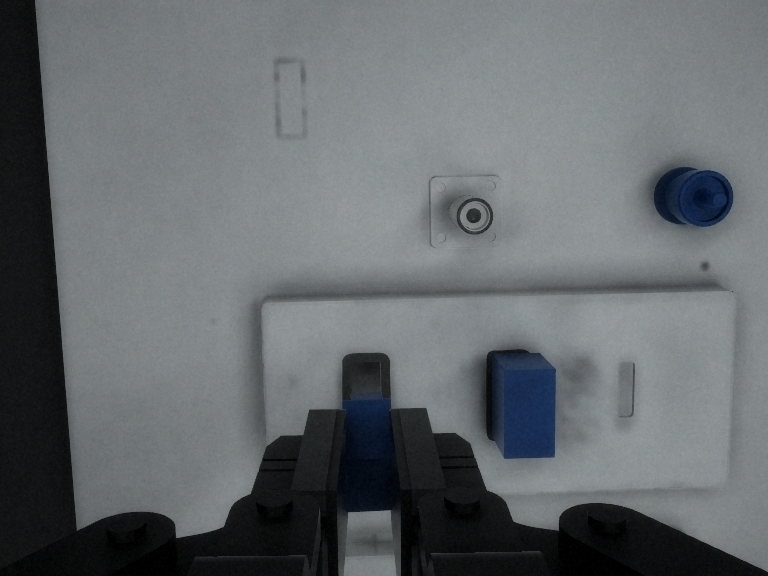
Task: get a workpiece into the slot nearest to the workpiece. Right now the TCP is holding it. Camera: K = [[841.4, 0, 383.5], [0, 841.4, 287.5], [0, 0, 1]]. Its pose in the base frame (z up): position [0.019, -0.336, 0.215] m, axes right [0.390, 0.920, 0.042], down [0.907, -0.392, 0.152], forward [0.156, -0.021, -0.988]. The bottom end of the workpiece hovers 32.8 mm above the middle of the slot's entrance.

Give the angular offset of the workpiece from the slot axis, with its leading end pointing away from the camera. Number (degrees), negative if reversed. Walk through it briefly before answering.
If it were straight, the workpiece would be seen about 19° from end-on
It's seen about 19° from end-on
Its back end leans 19 - 19 = 0°
Final answer: 0

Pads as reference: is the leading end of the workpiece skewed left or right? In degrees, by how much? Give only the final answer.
0°

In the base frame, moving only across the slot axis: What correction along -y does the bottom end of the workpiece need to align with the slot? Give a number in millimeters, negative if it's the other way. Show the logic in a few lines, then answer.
Move right ≈ 0.2 mm, along [0.33, 0.95, 0.00]
Move farther from the camera ≈ 2.5 mm, along [0.95, -0.33, 0.00]
y: 0.2 × 0.95 + 2.5 × -0.33 = -0.6 mm
Final answer: 0.6

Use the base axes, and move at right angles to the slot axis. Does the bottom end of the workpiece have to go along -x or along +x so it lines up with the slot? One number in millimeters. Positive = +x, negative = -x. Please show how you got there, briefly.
Move right ≈ 0.2 mm, along [0.33, 0.95, 0.00]
Move farther from the camera ≈ 2.5 mm, along [0.95, -0.33, 0.00]
x: 0.2 × 0.33 + 2.5 × 0.95 = 2.4 mm
Final answer: 2.4

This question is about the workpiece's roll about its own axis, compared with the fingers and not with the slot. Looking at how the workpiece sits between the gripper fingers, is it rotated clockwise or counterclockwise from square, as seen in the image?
Counterclockwise

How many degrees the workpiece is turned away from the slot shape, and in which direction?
2° counterclockwise

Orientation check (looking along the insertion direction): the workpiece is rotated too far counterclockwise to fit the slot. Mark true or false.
True

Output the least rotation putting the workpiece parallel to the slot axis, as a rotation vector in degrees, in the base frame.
[-1, 0, 0]

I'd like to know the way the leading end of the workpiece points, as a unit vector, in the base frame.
[-0.01, 0.02, -1.00]

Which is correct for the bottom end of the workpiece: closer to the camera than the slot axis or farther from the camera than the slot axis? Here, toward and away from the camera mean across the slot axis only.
closer
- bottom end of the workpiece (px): (368, 433)
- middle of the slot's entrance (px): (366, 400)
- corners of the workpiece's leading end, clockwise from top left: (350, 392), (381, 390), (385, 474), (355, 475)
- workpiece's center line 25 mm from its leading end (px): (369, 481)
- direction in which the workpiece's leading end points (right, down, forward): [-0.02, -0.17, 0.99]
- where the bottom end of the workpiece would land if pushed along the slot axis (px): (365, 390)
